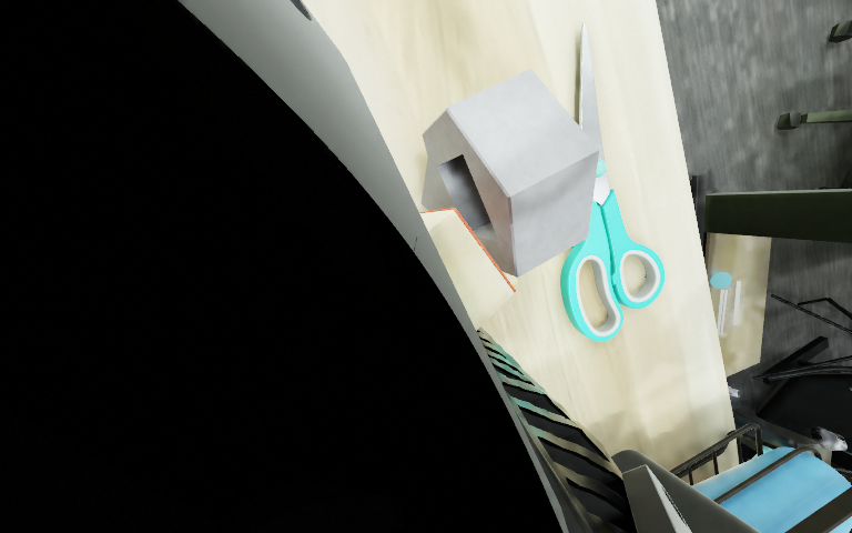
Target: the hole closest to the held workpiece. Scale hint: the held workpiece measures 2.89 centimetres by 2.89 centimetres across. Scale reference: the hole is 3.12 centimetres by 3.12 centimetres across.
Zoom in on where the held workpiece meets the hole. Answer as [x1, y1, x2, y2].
[300, 0, 680, 380]
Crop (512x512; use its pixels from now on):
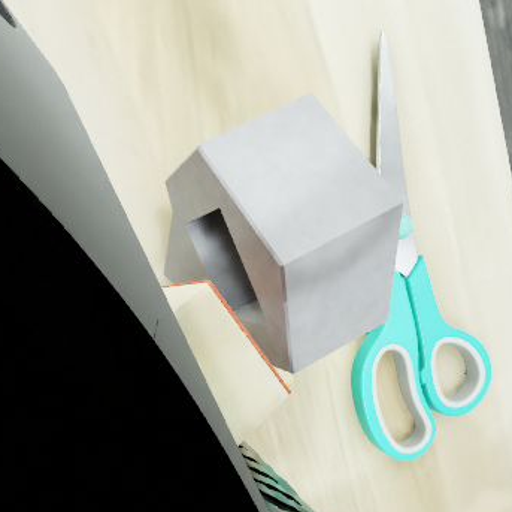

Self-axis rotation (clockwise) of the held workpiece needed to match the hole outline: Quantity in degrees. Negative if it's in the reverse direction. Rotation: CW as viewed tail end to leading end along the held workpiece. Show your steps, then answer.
Across its leading end, its midline runs from (182, 282) to (256, 381)
Matched to the hole, that would run from (182, 282) to (257, 381)
So it's rolled about 0°
Final answer: 0

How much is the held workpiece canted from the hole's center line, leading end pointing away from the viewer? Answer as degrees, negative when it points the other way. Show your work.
Leading end at (221, 334)
10 mm back along its center line: (189, 364)
If it were straight, that would be at (182, 355)
The difference has a component of 0.5 px toward the viewer
At about 0.81 px/mm, that's 0.5 / 0.81 = 0.6 mm
Its tail end leans asin(0.6 / 10) = 3° that way, so its leading end points away from the viewer
Final answer: 3

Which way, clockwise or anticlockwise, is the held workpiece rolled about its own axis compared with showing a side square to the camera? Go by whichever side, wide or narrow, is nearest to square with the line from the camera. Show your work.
Across its leading end, its midline runs from (182, 282) to (256, 381)
Square to the camera, that would run from (177, 286) to (265, 382)
So it's rolled about 20° clockwise
Final answer: clockwise

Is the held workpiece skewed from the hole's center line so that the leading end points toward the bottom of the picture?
no

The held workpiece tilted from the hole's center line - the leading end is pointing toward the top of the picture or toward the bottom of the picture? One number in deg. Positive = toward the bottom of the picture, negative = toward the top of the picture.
-14

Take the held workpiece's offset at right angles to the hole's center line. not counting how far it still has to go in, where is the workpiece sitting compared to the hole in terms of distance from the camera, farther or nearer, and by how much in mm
nearer, 22.9 mm

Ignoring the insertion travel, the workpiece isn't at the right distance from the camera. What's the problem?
It's too close to the camera.

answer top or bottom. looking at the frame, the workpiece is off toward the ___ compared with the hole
bottom

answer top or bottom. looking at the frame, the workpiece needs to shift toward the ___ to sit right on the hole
top
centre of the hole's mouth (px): (223, 270)
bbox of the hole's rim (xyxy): [184, 207, 268, 326]
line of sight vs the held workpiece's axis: 74 degrees
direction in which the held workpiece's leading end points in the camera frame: [0.73, -0.66, 0.16]
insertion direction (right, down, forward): [0.87, -0.47, 0.13]
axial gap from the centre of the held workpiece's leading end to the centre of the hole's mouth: 14.7 mm
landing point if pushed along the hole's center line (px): (276, 304)
